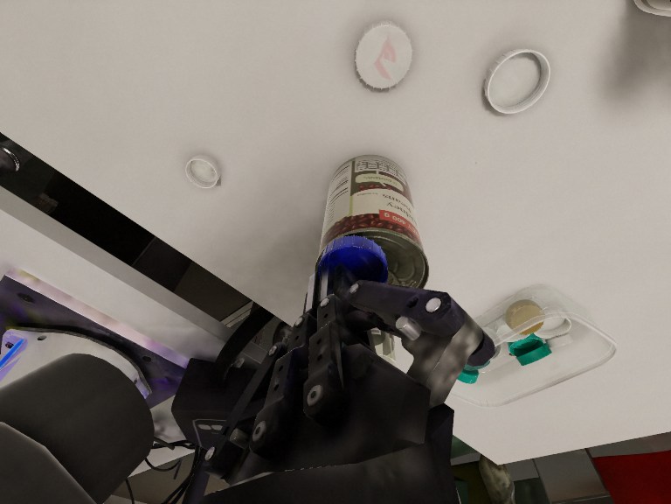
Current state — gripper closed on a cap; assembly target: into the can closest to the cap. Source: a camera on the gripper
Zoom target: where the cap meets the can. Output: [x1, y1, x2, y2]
[160, 80, 440, 360]
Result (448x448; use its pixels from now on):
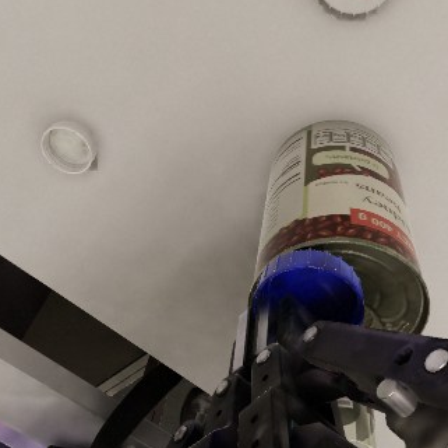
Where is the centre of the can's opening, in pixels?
[337, 314]
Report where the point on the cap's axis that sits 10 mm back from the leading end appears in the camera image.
[308, 308]
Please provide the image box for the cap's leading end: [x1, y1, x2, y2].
[257, 248, 362, 329]
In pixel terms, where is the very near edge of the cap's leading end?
[308, 247]
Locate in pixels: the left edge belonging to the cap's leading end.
[257, 290]
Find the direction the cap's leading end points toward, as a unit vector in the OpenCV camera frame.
[0.10, -0.60, 0.79]
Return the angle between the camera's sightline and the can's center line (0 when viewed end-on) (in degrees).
44°
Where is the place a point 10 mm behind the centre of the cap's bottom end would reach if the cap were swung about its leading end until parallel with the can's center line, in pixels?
[309, 309]
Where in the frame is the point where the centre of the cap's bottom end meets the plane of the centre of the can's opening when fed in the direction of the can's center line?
[310, 272]
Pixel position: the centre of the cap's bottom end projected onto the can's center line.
[338, 334]
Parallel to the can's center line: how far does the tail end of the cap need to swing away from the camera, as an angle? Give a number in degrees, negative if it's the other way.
3
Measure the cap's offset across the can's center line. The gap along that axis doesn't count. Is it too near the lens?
Yes
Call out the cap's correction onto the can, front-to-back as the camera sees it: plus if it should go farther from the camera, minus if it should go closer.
+23 mm
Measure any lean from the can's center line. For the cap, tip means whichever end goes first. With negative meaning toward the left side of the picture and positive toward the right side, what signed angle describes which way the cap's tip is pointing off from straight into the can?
+2°
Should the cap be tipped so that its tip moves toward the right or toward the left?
Its tip should move toward the left.
